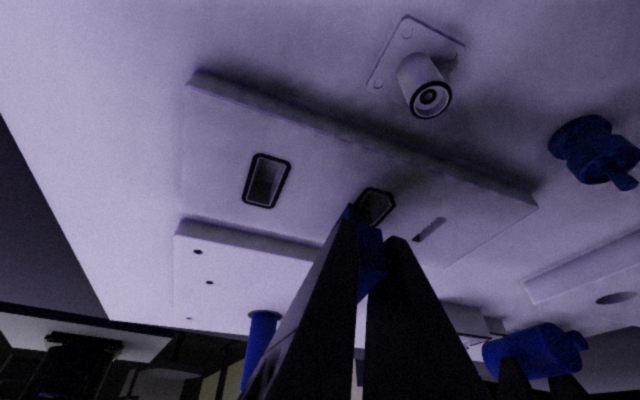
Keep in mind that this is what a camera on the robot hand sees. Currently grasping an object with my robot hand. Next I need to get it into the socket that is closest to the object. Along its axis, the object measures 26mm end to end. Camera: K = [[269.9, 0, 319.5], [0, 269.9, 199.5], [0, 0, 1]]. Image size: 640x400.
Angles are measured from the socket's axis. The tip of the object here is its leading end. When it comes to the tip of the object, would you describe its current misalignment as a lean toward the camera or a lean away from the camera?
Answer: Away
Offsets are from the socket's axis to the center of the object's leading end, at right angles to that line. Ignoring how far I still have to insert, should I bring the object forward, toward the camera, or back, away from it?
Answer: I should bring it forward.
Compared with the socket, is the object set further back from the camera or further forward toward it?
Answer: Further back
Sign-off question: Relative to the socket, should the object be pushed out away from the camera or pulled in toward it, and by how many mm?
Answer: In toward the camera, 2.7 mm
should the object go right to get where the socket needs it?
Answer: yes
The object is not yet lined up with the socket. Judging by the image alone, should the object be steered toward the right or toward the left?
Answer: Toward the right
